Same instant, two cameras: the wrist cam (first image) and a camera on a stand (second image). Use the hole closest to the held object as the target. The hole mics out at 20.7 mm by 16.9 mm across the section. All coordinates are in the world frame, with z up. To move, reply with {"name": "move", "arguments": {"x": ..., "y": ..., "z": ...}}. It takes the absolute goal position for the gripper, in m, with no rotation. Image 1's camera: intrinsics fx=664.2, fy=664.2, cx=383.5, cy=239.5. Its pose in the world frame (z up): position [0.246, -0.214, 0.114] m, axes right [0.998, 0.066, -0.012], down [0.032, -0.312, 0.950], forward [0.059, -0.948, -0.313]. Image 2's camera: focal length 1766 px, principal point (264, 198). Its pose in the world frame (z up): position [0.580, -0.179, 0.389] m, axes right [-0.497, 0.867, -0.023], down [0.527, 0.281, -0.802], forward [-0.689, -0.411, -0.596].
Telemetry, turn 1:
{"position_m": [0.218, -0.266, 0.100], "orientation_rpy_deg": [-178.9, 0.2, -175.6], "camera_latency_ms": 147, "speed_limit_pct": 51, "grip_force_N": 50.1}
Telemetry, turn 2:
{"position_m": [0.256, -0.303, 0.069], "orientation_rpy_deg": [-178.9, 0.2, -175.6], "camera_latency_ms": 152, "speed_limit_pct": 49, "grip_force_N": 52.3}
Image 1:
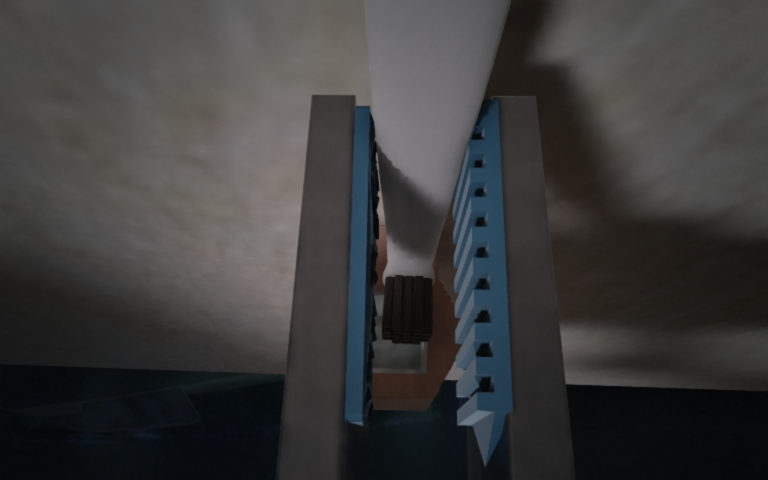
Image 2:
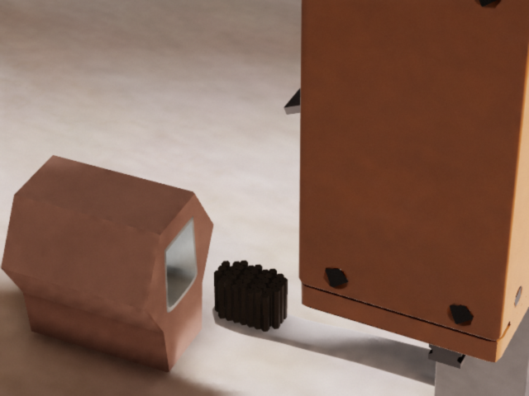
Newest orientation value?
[-178.9, 0.2, -175.6]
